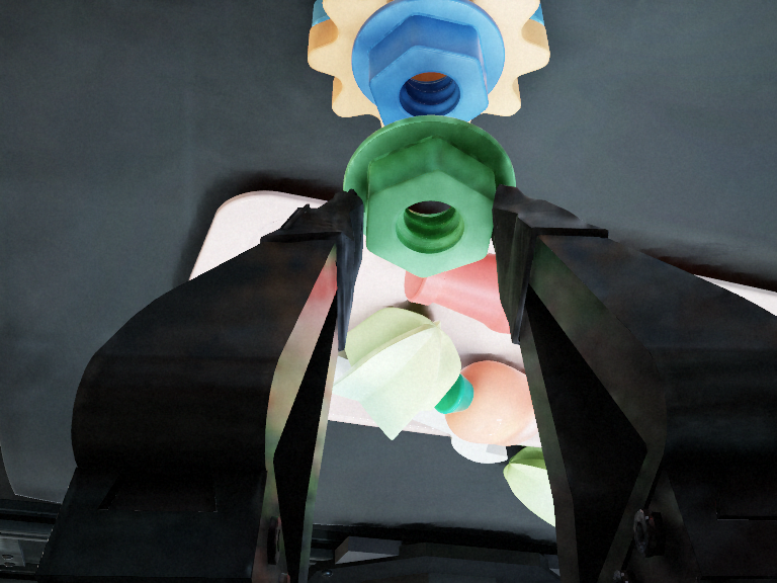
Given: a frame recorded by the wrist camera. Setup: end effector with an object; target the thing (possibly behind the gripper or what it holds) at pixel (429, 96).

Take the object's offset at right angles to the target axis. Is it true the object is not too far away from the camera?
No
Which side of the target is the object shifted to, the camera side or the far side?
The far side, 2.7 mm.
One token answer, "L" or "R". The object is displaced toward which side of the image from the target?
L
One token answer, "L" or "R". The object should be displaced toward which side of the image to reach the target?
R
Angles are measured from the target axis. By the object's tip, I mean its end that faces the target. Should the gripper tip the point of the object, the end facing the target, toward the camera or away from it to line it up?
Toward the camera
